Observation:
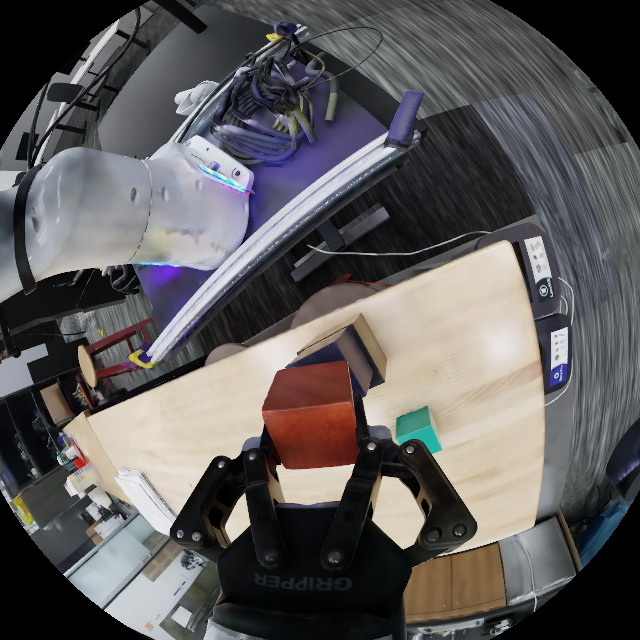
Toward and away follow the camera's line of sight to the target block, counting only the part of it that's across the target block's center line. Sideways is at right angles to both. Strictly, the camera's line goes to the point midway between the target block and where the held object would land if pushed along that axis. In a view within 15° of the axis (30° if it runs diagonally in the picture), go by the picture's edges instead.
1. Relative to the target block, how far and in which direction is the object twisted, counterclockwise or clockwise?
It's twisted 21° clockwise.
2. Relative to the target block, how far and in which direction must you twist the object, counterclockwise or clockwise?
Twist it 21° counterclockwise.
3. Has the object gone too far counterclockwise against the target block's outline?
No
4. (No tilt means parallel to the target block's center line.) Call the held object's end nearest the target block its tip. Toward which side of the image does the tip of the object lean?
Left
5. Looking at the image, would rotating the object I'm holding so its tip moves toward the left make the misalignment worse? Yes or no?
Yes
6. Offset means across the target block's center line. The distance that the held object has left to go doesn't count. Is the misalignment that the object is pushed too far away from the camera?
Yes
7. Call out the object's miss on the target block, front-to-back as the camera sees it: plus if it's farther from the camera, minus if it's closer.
+3 mm
